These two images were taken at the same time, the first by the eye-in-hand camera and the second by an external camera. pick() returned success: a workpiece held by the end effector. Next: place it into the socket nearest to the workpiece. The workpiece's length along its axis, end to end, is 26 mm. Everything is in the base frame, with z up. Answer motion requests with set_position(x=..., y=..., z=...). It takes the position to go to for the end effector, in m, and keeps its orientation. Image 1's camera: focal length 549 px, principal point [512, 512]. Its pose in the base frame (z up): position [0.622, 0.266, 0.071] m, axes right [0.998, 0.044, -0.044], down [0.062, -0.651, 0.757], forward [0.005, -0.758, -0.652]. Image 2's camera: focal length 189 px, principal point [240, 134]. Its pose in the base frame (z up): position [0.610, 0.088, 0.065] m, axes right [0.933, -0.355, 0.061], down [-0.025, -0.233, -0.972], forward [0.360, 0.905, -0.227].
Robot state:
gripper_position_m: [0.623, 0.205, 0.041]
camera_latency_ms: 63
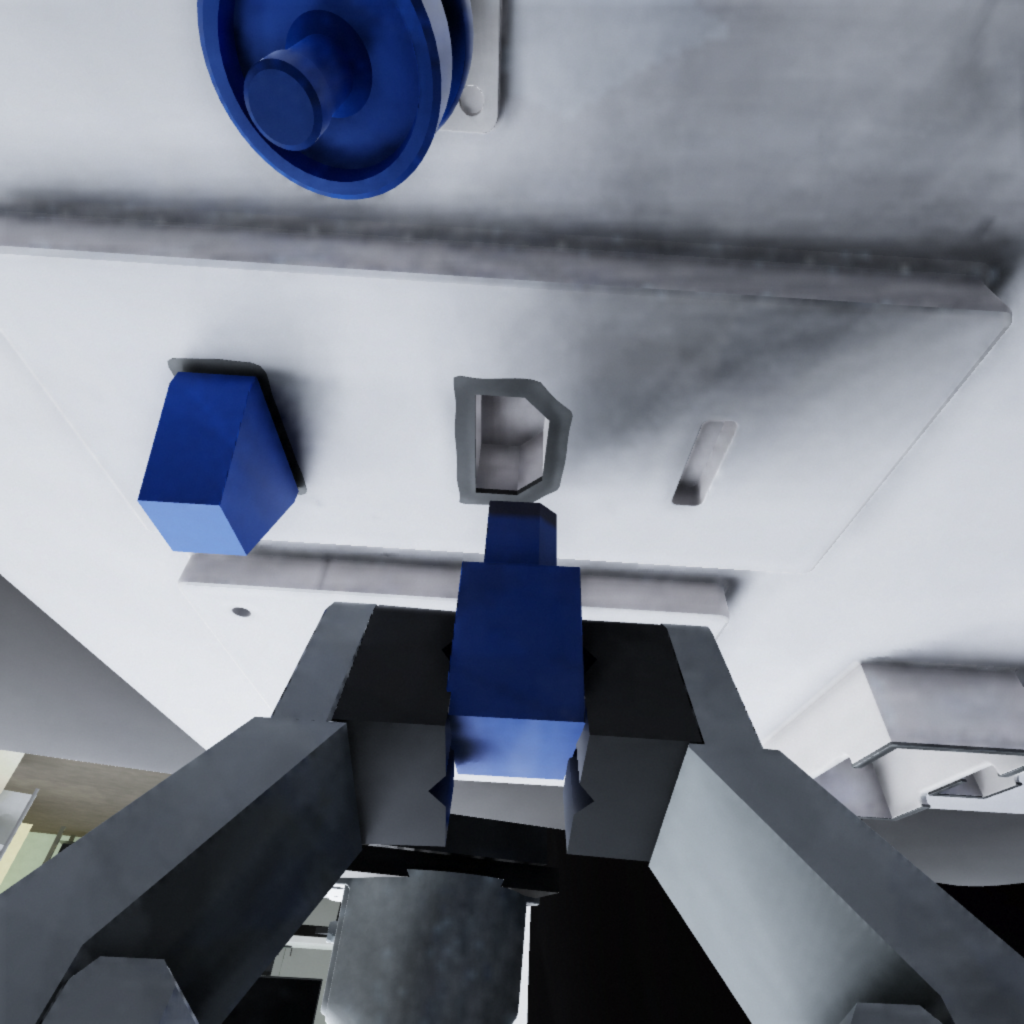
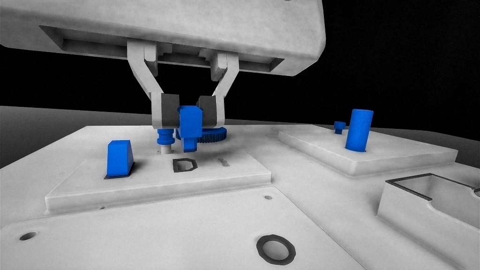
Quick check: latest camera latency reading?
63 ms
